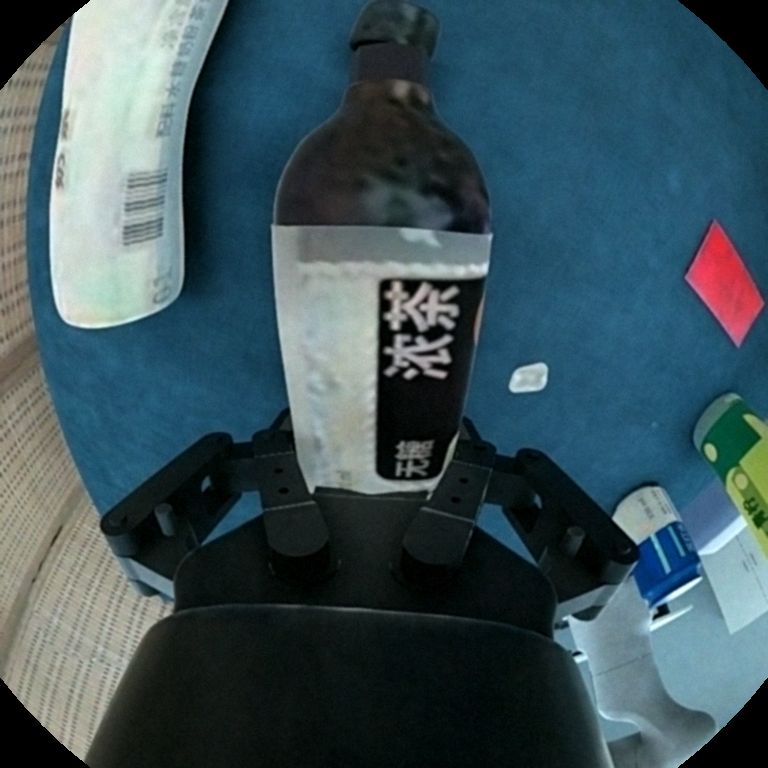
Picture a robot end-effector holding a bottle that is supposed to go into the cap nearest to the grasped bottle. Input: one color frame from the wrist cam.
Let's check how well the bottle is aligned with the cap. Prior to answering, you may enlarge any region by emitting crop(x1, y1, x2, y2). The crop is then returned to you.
crop(230, 0, 600, 370)
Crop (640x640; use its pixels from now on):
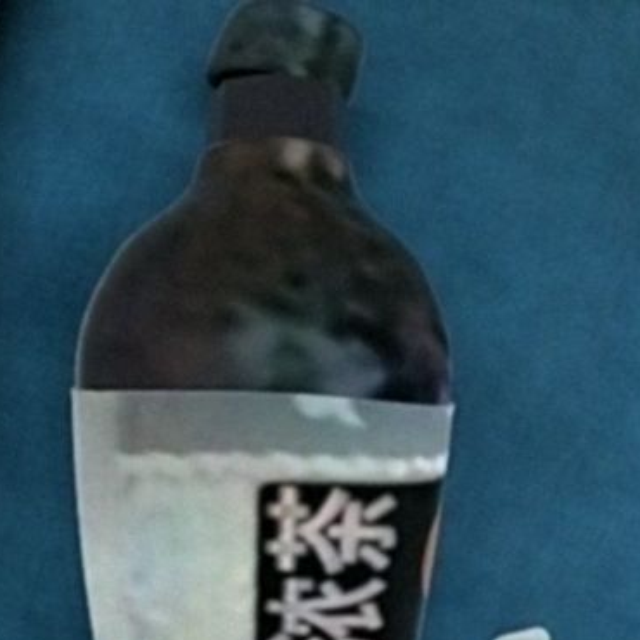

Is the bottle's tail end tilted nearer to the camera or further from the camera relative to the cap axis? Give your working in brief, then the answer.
If it were straight, the bottle would be seen about 69° from end-on
It's seen about 66° from end-on
Its tail end leans 69 - 66 = 3° nearer to the camera, so its leading end points further from the camera
Final answer: nearer

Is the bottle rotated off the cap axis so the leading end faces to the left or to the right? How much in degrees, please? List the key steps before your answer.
Leading end at [278, 98]
50 mm back along its center line: [265, 362]
If it were straight, that would be at [199, 352]
The difference has a component of 65.9 px to the right
At about 5.74 px/mm, that's 65.9 / 5.74 = 11.5 mm
Its tail end leans asin(11.5 / 50) = 13° that way, so its leading end points to the left
Final answer: 13° left

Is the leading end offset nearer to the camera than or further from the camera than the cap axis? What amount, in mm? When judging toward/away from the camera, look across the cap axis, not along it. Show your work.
Leading end at [278, 98], cap at [274, 94]
Gap along the axis ≈ 5.9 mm
Pushed straight in, it lands at [287, 72]
Its miss has a component of 25.0 px nearer to the camera
Scale that way ≈ 1.82 px/mm
Offset = 25.0 / 1.82 = 13.7 mm
Final answer: 13.7 mm nearer

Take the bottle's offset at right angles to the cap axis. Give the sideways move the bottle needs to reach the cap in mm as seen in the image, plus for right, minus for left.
-0.9 mm

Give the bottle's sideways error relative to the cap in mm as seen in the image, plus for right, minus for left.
+0.9 mm

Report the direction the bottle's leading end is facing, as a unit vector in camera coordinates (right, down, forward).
[0.04, -0.84, -0.53]

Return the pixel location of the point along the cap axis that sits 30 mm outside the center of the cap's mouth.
[230, 224]
